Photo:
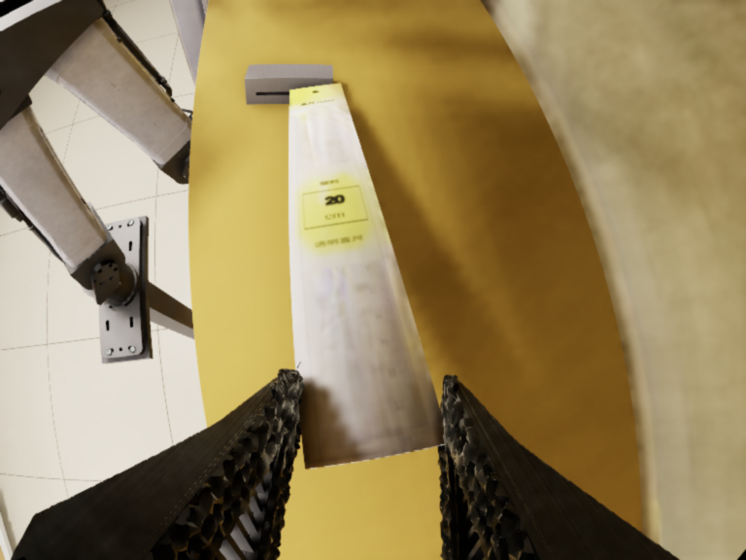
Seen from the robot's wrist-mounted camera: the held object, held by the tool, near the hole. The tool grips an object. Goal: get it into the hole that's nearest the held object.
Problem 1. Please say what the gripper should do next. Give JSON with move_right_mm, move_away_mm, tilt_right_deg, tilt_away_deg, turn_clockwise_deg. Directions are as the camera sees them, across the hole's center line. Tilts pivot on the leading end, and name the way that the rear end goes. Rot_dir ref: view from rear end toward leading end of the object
{"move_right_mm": -24.2, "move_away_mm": 8.6, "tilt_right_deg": -2, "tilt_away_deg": 10, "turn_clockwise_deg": 9}
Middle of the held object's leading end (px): (315, 86)
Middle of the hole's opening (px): (281, 93)
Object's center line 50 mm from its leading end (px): (318, 112)
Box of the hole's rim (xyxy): [255, 91, 307, 95]
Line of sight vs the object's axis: 19°
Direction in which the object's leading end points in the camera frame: [-0.17, -0.75, 0.64]
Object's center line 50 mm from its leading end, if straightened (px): (314, 124)
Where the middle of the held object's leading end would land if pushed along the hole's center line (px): (315, 85)
